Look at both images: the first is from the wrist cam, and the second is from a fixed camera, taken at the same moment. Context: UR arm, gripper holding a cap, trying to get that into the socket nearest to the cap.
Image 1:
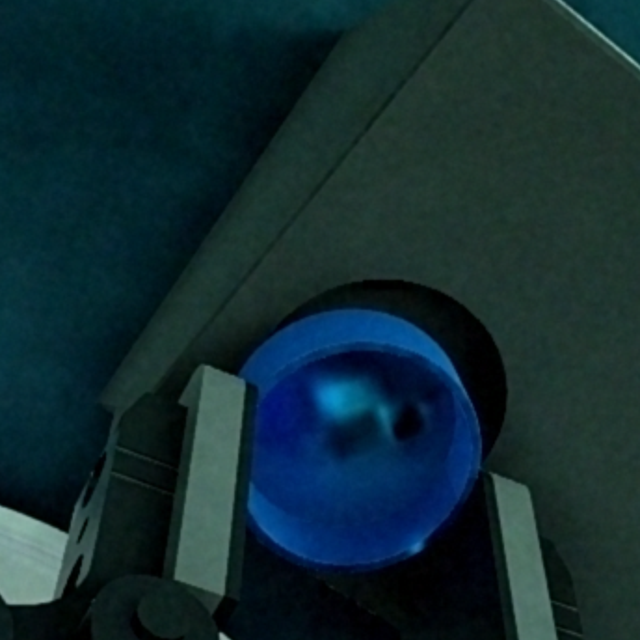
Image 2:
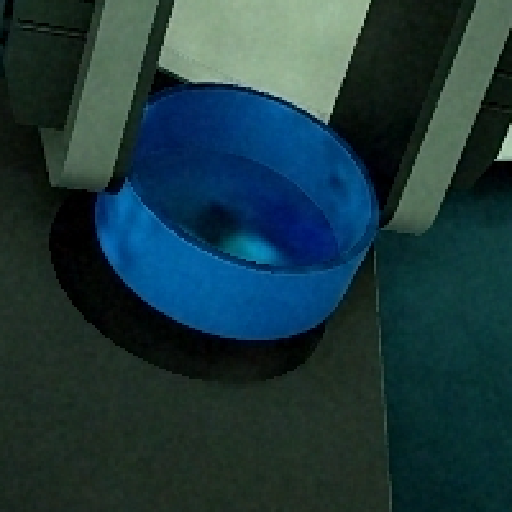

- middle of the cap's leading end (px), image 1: (345, 421)
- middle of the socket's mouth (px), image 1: (379, 400)
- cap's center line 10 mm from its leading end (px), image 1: (356, 457)
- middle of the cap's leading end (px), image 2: (223, 239)
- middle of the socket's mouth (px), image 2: (192, 271)
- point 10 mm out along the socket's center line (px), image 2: (223, 205)
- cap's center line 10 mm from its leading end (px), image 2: (251, 176)
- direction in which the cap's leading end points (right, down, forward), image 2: [-0.35, 0.73, 0.59]
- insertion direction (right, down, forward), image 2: [-0.39, 0.76, 0.52]
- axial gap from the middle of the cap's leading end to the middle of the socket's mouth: 3 mm
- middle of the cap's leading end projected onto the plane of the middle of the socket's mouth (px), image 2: (215, 256)
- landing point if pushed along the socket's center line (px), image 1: (344, 411)

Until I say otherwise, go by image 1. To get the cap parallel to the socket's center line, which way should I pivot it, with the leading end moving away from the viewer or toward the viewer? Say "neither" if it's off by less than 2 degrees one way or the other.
neither

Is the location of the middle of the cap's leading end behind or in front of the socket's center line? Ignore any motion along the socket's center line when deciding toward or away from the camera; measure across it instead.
behind

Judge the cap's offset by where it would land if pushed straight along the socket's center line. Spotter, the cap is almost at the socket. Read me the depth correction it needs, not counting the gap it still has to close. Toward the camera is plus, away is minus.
+1 mm

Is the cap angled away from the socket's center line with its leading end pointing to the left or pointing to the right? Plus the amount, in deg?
left, 4.8 degrees

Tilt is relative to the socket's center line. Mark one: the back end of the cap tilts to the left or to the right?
right
